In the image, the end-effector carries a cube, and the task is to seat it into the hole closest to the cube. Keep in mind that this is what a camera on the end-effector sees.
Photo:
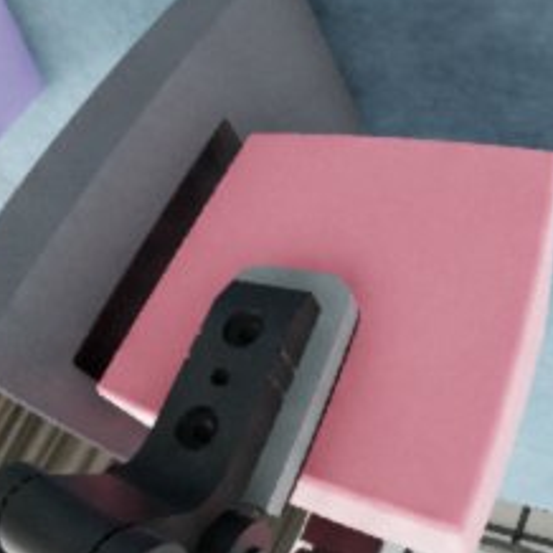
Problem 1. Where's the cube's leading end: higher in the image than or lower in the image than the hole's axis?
lower
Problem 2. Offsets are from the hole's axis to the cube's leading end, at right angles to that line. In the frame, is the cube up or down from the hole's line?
It's down from the line in the frame.
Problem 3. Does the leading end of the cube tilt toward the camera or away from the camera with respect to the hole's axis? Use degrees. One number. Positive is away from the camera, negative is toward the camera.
-3
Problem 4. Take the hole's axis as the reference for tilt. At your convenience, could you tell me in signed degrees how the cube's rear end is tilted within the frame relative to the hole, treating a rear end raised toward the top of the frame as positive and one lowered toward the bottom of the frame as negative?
-2°
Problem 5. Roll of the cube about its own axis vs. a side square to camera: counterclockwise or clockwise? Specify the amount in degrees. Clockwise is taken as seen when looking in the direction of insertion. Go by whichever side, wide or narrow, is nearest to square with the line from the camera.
21° clockwise
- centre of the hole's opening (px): [228, 309]
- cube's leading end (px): [241, 326]
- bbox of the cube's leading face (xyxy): [92, 131, 328, 481]
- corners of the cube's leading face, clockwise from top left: [247, 131], [328, 288], [237, 481], [92, 389]
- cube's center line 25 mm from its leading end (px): [328, 350]
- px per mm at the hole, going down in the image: 3.8
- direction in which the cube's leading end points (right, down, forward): [-0.82, -0.18, 0.54]
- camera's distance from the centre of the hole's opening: 14.4 cm
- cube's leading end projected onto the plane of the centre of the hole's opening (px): [225, 322]
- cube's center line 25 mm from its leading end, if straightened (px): [326, 346]
